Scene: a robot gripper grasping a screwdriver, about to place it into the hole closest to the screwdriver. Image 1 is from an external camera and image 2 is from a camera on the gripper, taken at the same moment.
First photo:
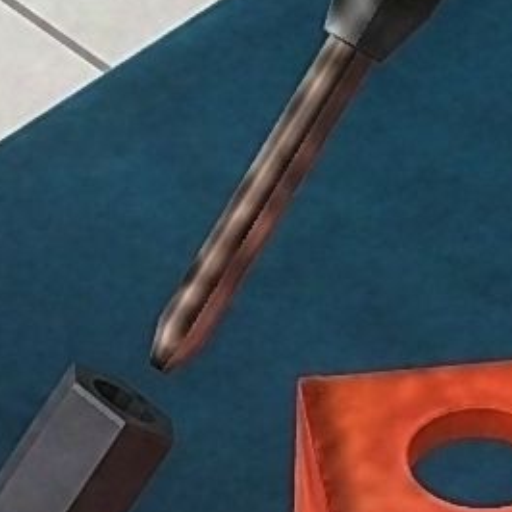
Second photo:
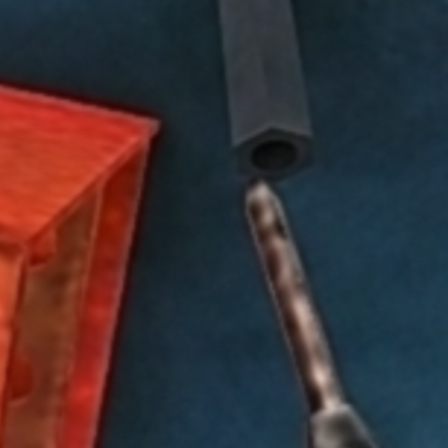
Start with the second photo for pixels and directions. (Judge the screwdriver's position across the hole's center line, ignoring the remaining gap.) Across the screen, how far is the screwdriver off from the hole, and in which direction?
3.0 mm to the left
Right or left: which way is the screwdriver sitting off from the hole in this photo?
left
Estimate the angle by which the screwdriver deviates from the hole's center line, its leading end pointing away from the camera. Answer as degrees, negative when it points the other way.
-5
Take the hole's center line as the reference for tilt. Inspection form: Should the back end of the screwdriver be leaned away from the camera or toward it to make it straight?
The back end should be leaned 5° toward the camera.
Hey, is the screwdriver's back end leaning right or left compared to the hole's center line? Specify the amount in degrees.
10 degrees right
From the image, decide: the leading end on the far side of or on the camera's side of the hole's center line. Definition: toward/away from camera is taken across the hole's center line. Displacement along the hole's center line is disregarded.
camera's side
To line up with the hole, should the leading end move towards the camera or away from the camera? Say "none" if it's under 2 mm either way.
none
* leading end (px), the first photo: (158, 369)
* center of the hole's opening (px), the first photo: (124, 401)
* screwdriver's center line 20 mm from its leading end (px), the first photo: (272, 180)
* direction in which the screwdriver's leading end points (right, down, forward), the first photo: [-0.51, 0.85, 0.10]
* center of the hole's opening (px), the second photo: (274, 155)
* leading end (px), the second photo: (255, 182)
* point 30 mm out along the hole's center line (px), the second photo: (298, 348)
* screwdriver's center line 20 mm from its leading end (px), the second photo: (297, 312)
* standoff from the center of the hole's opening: 5.1 mm
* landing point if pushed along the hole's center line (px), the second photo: (252, 152)
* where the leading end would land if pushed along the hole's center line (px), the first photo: (128, 414)
